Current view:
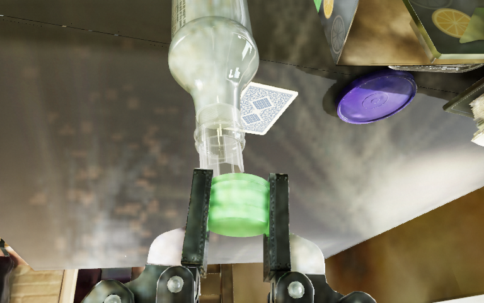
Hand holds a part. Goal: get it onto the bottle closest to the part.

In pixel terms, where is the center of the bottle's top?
(222, 171)
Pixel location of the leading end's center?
(239, 186)
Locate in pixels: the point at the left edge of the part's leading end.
(208, 185)
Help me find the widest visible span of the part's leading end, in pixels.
62 px
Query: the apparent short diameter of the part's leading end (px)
25 px
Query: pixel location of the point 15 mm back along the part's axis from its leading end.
(237, 222)
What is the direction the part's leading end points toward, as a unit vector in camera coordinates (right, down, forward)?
[0.04, -0.87, 0.50]
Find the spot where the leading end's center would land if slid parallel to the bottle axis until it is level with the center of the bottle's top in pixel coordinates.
(236, 157)
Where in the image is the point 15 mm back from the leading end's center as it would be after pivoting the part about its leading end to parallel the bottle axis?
(243, 222)
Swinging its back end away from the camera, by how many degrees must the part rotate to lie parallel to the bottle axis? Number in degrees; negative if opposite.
0
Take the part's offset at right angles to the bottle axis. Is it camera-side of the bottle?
Yes.
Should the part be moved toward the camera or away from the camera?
away from the camera
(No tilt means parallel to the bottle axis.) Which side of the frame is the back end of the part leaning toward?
Left
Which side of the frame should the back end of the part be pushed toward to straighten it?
Right
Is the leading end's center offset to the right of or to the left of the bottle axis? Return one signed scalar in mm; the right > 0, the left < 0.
6.7
